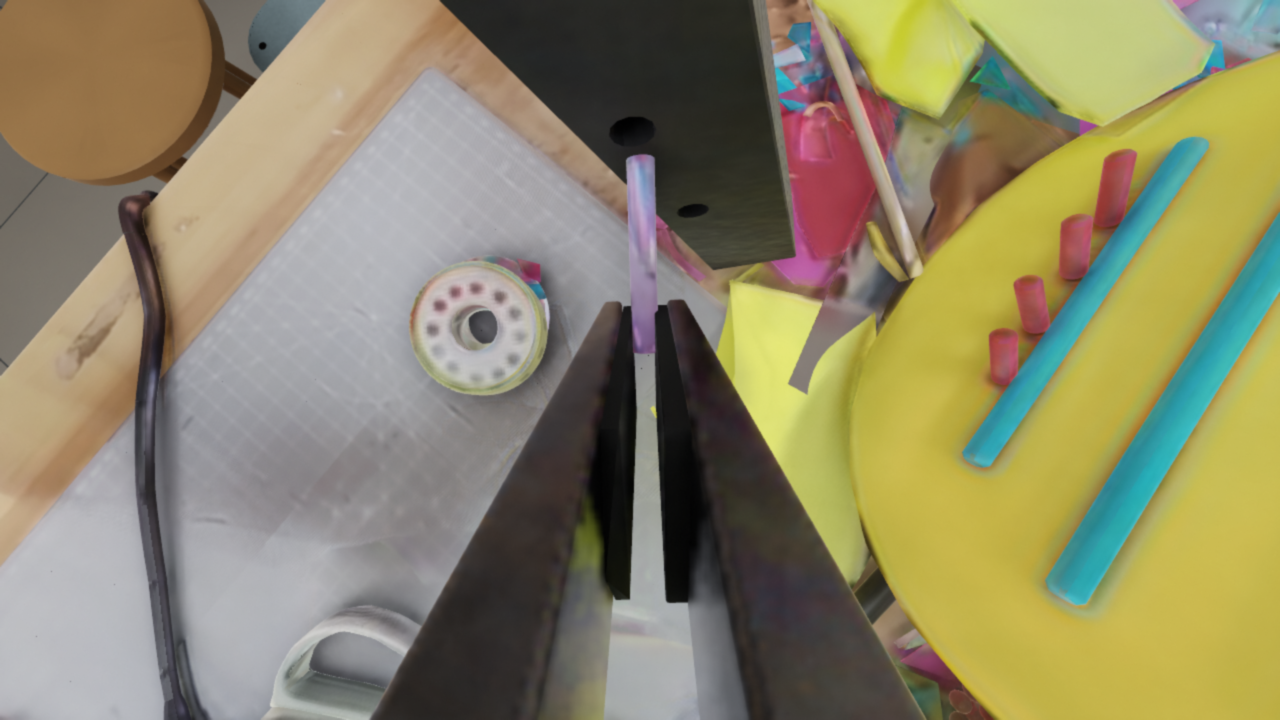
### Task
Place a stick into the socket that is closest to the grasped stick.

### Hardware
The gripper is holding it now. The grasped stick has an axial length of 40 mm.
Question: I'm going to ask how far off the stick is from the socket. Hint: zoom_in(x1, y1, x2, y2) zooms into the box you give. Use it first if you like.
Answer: zoom_in(500, 10, 770, 280)
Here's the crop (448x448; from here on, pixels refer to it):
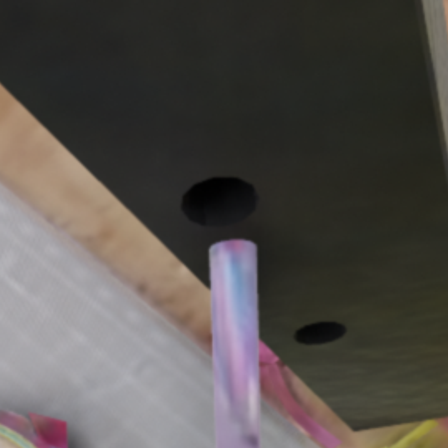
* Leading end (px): (232, 246)
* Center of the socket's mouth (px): (219, 203)
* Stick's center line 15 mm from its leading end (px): (236, 370)
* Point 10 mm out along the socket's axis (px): (223, 284)
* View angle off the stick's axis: 71°
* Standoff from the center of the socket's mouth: 3.3 mm
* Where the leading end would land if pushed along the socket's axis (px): (231, 221)
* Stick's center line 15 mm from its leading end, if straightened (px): (238, 364)
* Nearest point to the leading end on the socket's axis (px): (221, 230)
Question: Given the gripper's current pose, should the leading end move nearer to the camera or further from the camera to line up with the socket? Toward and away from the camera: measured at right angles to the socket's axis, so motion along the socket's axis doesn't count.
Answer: Nearer
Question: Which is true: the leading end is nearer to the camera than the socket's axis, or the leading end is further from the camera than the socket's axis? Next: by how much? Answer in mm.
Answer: 3.7 mm further
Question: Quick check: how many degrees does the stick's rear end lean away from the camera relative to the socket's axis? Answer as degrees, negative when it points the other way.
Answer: 11
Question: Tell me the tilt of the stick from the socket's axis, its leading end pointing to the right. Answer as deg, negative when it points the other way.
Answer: 1
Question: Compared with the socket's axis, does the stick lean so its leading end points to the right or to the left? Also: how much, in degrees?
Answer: 1° right
